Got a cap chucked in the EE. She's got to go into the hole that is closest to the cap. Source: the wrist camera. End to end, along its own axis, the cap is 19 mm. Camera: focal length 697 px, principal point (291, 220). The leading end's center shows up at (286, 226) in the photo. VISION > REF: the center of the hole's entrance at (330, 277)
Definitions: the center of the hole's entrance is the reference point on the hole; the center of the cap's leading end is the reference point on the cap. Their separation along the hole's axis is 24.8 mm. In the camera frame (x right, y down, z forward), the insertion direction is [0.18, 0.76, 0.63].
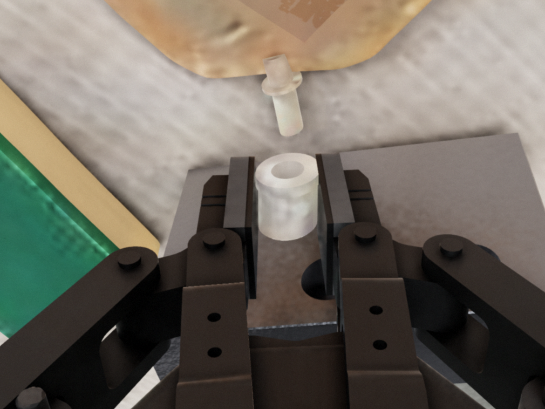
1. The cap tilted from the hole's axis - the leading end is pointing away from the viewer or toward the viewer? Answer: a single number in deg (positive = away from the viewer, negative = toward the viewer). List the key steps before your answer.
If it were straight, the cap would be seen about 51° from end-on
It's seen about 56° from end-on
Its back end leans 56 - 51 = 5° away from the viewer, so its leading end points toward the viewer
Final answer: -5
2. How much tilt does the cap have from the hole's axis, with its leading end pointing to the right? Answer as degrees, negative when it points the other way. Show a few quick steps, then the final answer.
Leading end at (286, 226)
10 mm back along its center line: (286, 196)
If it were straight, that would be at (279, 199)
The difference has a component of 7.3 px to the right
At about 3.68 px/mm, that's 7.3 / 3.68 = 2.0 mm
Its back end leans asin(2.0 / 10) = 12° that way, so its leading end points to the left
Final answer: -12
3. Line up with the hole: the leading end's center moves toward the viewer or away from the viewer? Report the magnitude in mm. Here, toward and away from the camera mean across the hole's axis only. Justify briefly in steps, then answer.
Leading end at (286, 226), hole at (330, 277)
Gap along the axis ≈ 24.8 mm
Pushed straight in, it lands at (301, 288)
Its miss has a component of 4.6 px toward the viewer
Scale that way ≈ 2.32 px/mm
Offset = 4.6 / 2.32 = 2.0 mm
Final answer: 2.0 mm away
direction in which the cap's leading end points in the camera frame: [-0.01, 0.83, 0.55]
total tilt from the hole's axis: 12°
